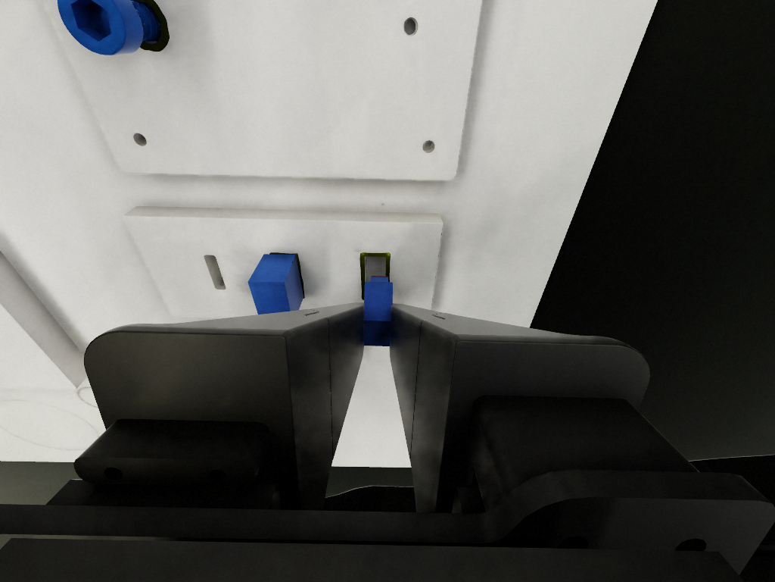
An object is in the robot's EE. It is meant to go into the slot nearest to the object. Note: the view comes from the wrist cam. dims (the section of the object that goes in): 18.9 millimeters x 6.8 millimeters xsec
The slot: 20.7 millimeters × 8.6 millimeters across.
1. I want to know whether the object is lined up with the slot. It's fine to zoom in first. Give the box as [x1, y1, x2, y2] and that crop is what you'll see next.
[310, 220, 500, 410]
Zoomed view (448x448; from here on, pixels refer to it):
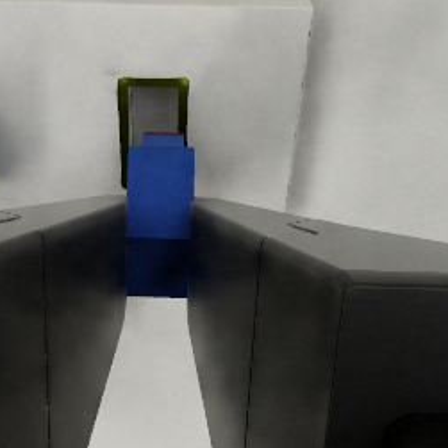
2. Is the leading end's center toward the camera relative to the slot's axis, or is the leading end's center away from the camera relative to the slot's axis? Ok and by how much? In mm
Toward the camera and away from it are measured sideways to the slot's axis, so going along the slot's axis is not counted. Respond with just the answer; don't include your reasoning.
away, 4 mm
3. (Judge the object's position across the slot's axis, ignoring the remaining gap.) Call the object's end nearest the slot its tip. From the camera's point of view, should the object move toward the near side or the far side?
Toward the near side.
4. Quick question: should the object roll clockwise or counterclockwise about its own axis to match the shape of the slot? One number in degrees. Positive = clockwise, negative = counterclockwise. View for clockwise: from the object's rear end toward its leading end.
-1
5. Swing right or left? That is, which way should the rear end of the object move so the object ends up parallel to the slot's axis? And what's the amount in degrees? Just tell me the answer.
right, 1°
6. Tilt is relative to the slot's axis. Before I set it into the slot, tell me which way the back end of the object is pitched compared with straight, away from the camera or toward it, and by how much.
Toward the camera by 13°
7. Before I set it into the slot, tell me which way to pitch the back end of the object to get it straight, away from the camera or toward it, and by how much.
Away from the camera by 13°
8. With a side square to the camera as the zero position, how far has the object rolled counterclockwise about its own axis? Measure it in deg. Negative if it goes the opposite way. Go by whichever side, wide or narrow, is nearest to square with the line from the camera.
1
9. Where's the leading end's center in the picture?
(161, 183)
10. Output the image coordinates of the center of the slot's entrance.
(153, 137)
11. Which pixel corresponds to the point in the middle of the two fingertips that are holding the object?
(166, 220)
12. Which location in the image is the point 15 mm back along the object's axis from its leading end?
(159, 227)
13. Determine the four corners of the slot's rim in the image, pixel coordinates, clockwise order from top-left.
(127, 86), (179, 87), (176, 184), (129, 183)
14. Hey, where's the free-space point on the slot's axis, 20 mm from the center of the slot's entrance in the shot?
(148, 214)
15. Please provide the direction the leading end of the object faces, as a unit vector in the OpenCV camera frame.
[0.00, -0.43, 0.90]
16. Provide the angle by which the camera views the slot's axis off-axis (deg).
36°
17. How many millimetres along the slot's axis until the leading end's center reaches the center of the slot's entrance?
7 mm
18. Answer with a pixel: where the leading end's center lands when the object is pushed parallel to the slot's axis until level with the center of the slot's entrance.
(162, 156)
